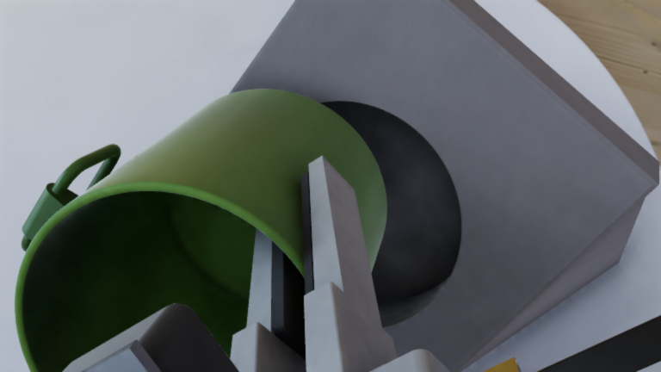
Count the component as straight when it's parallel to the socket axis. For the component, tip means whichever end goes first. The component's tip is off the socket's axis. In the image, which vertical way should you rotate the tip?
Down
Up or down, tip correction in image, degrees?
Down 6°
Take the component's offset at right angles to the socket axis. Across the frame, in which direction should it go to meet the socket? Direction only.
right
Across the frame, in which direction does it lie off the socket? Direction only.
left
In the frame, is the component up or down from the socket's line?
It's up from the line in the frame.
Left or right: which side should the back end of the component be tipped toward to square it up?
Left
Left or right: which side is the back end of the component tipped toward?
Right
